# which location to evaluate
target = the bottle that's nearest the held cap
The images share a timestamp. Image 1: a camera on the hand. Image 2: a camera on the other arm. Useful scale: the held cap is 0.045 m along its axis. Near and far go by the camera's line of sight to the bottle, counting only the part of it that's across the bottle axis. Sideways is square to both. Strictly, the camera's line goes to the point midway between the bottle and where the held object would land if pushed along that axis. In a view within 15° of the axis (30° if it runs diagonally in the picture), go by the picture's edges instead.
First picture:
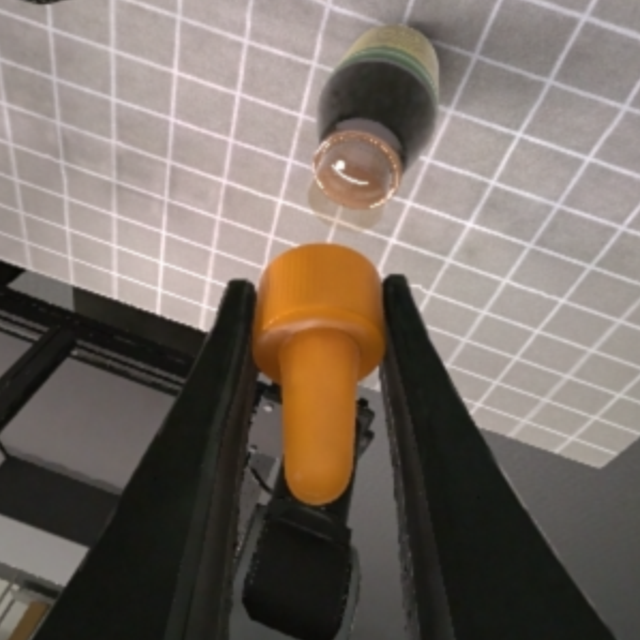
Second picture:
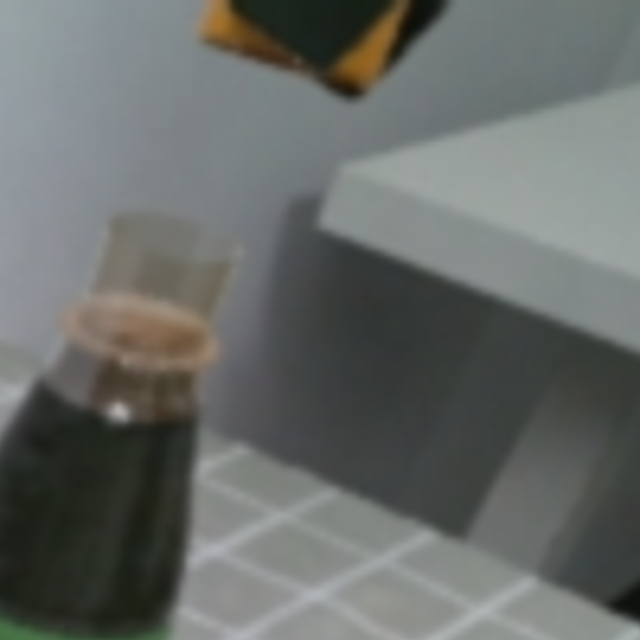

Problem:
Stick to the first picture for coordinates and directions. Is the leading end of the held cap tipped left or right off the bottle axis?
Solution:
Left
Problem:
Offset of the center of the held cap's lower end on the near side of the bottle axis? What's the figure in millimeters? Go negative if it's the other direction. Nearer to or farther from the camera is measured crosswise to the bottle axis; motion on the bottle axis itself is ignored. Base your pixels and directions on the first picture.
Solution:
-7.7
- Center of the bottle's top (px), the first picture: (354, 176)
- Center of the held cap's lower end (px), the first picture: (320, 288)
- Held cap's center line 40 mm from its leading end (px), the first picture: (318, 467)
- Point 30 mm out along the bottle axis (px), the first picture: (335, 231)
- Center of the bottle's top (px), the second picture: (145, 317)
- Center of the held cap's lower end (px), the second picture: (282, 62)
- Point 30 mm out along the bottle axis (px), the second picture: (208, 141)
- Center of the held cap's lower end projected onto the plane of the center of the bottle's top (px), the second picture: (182, 330)
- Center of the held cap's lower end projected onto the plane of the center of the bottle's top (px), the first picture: (352, 195)
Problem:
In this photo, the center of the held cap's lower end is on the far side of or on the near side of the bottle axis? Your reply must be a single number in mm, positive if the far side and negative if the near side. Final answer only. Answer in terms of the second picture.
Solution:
-2.1
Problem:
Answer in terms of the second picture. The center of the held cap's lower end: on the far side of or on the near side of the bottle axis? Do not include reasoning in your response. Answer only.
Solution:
Near side
